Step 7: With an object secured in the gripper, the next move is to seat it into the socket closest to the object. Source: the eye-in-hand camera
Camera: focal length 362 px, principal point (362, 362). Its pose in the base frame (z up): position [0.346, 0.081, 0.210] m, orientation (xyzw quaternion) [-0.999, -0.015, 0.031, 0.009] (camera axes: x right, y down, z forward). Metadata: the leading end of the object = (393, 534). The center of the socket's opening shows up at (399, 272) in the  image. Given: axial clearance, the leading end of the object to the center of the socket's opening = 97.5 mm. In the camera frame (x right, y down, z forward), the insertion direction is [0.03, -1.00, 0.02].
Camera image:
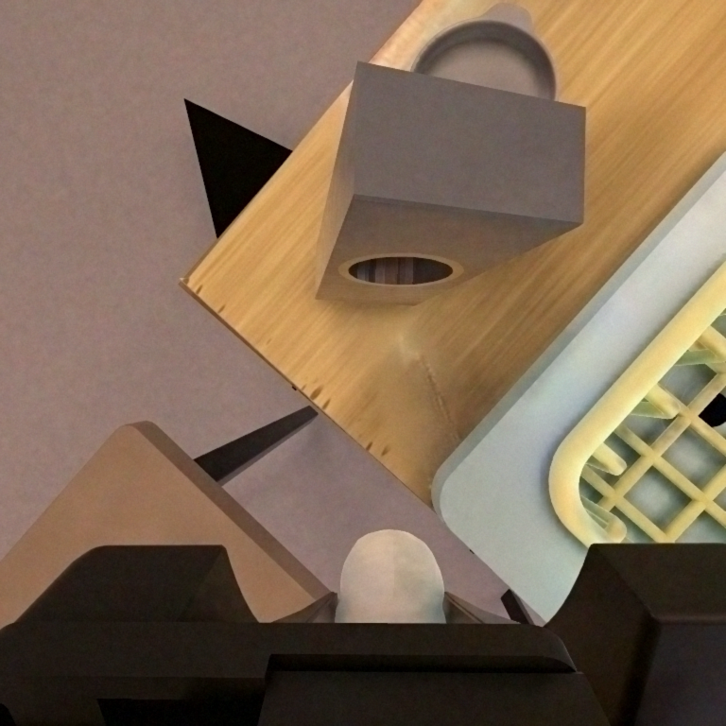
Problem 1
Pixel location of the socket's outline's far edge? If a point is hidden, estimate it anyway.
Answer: (399, 284)

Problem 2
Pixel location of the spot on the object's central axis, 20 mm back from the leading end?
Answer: (391, 588)

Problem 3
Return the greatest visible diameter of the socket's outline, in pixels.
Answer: 105

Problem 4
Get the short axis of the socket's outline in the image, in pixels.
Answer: 28

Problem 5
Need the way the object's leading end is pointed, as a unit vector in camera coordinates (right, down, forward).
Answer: [0.03, -1.00, 0.00]

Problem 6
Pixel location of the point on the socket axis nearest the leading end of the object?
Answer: (392, 530)

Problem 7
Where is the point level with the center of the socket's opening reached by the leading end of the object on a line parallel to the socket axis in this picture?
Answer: (401, 270)

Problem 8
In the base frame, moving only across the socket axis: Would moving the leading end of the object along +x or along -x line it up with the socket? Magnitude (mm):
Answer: 0 mm

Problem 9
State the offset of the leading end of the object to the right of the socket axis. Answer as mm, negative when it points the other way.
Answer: 0

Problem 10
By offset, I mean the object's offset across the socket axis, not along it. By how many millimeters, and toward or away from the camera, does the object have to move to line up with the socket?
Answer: 3 mm away from the camera.

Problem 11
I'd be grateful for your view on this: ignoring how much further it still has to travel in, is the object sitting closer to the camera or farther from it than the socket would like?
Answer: closer

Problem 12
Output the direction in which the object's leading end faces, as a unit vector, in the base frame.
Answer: [0.00, 1.00, 0.02]

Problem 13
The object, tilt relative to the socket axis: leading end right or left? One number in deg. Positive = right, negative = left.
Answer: 0.1

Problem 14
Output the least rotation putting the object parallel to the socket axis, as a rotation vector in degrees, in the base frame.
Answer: [-1, 0, 0]
